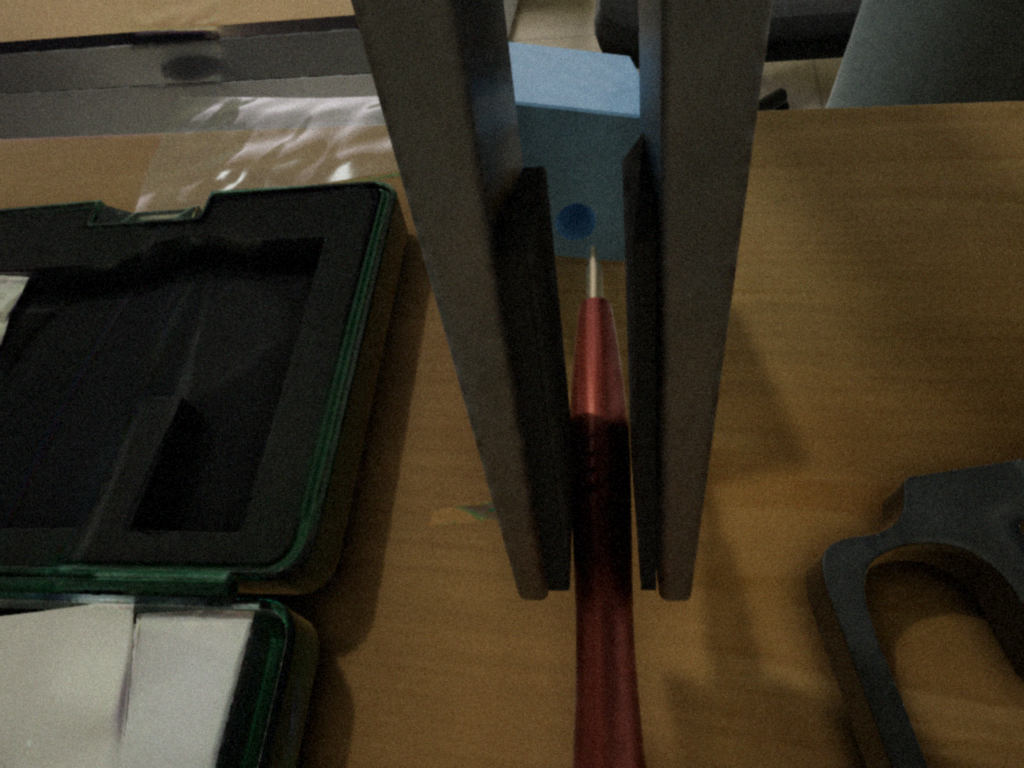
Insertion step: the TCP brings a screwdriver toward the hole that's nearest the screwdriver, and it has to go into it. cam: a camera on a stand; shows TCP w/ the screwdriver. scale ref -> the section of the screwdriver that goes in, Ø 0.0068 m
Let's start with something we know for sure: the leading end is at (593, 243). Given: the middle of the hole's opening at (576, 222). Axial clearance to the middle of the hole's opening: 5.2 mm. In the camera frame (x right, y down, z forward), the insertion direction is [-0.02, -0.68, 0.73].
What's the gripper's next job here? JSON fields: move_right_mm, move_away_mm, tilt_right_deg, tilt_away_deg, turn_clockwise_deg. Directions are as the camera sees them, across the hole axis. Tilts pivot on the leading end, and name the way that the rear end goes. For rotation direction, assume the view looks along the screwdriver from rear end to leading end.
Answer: {"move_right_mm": -2.7, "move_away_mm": -3.2, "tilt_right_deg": 7, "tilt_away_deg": -9, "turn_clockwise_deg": 0}
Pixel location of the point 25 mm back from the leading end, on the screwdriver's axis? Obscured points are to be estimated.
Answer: (595, 329)
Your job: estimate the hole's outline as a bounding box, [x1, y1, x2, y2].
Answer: [555, 203, 596, 240]
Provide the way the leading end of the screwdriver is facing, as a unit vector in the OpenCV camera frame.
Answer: [0.06, -0.80, 0.60]
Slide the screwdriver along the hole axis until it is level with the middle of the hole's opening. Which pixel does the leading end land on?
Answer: (590, 231)
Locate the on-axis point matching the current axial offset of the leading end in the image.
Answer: (578, 234)
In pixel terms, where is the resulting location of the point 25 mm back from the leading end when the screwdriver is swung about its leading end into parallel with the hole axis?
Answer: (608, 312)
